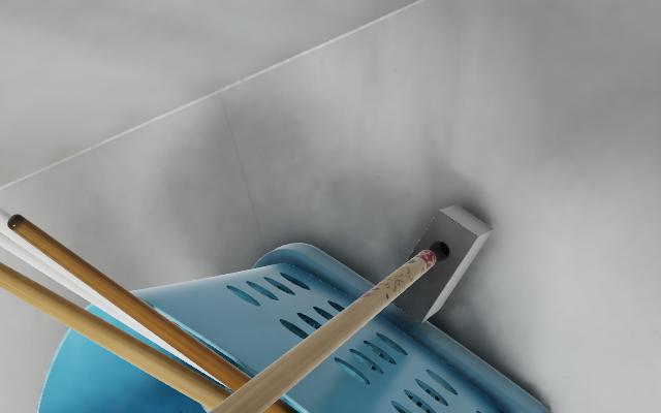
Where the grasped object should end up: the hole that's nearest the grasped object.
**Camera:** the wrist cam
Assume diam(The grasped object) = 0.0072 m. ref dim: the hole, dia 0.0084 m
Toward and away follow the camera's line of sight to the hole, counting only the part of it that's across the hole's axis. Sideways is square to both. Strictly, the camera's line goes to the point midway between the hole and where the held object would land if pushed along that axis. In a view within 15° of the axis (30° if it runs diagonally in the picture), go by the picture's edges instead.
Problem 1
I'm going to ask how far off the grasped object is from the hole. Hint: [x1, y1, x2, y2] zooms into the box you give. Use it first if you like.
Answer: [370, 200, 480, 310]
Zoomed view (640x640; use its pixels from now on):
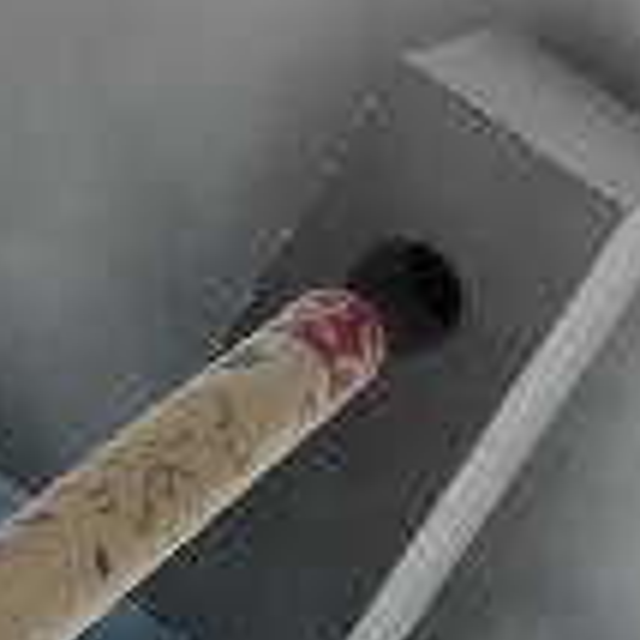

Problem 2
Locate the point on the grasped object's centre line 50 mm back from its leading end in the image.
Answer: (117, 515)

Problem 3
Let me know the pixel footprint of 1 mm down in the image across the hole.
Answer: 14.2

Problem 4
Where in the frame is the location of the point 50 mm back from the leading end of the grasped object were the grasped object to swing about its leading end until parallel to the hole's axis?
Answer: (87, 462)

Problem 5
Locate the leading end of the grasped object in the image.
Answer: (336, 337)

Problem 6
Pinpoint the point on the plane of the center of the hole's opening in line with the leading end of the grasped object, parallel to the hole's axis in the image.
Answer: (385, 313)

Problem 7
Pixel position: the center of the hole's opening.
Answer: (403, 298)
